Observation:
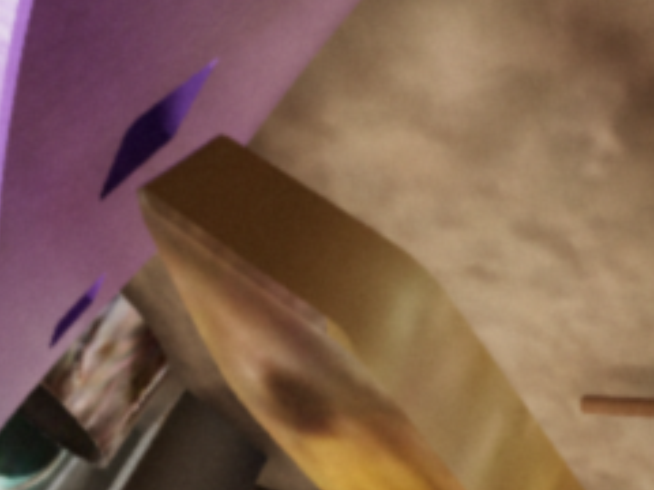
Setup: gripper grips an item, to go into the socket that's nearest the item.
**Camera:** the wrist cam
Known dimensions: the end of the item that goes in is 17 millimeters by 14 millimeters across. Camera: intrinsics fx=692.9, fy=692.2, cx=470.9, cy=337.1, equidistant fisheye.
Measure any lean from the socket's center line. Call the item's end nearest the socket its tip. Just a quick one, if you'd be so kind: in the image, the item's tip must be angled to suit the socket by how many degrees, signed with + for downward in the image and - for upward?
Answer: +9°
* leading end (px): [176, 161]
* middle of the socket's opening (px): [153, 132]
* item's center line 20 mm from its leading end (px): [281, 295]
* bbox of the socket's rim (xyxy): [96, 56, 219, 205]
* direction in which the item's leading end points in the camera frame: [-0.58, -0.76, -0.31]
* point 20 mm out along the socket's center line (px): [270, 242]
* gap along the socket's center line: 5.3 mm
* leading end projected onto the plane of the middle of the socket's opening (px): [145, 131]
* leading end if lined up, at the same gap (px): [183, 161]
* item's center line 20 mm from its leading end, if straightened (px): [300, 277]
